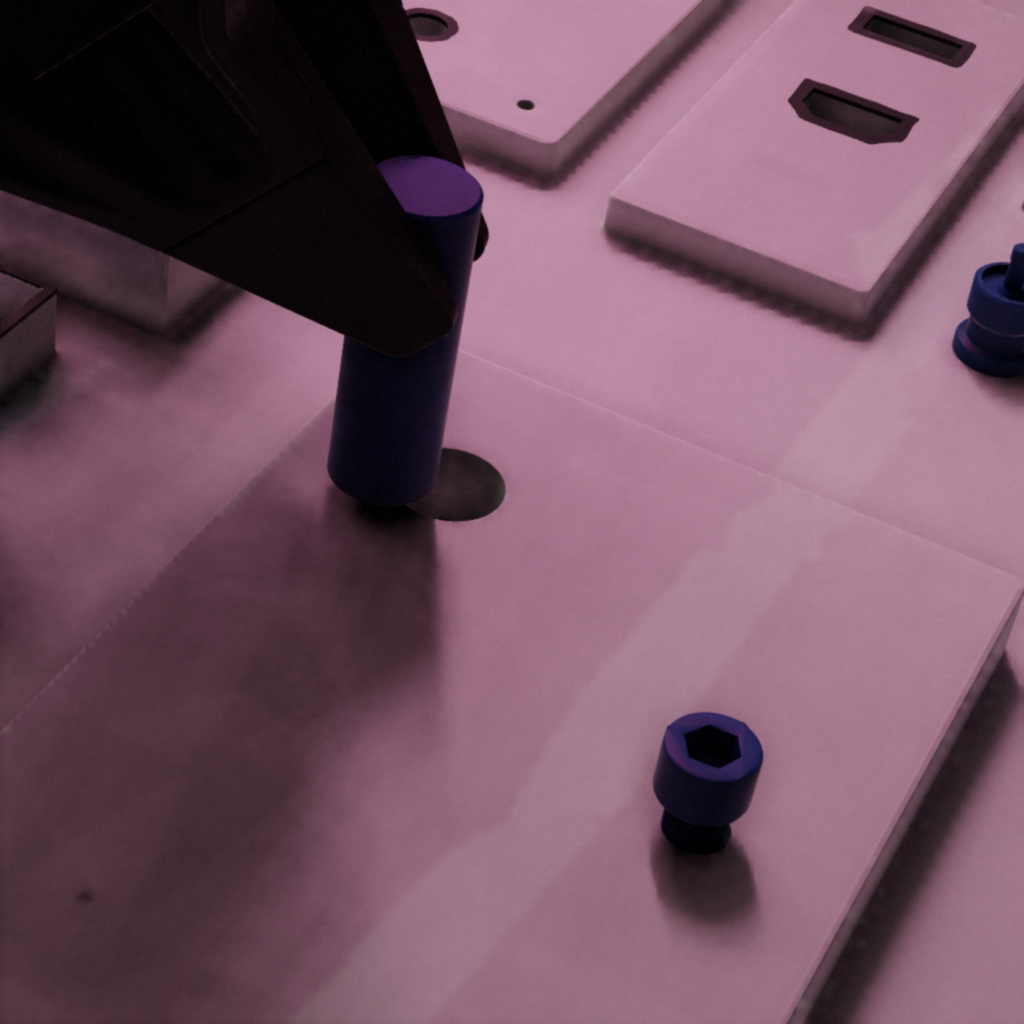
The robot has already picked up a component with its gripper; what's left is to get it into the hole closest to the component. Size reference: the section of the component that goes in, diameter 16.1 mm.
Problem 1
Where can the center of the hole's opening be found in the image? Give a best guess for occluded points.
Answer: [448, 483]
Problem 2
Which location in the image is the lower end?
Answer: [381, 473]
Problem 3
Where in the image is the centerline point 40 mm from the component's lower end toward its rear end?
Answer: [417, 244]
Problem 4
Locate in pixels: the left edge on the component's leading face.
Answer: [326, 464]
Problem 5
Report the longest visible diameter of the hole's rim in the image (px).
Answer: 114 px
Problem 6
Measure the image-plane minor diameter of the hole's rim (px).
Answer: 71 px
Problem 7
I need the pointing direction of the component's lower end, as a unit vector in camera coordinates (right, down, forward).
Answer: [-0.15, 0.77, 0.62]
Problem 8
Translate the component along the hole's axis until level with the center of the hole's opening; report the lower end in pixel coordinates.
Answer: [379, 492]
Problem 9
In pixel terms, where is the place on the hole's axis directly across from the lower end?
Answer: [451, 465]
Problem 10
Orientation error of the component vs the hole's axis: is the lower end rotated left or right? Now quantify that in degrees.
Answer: Left, 1°
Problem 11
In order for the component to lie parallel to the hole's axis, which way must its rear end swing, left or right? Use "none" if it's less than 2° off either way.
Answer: none
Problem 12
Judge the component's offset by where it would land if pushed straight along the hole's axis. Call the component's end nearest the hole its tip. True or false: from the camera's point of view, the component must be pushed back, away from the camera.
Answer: True
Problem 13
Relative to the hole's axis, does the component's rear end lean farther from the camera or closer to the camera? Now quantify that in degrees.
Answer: Farther, 1°
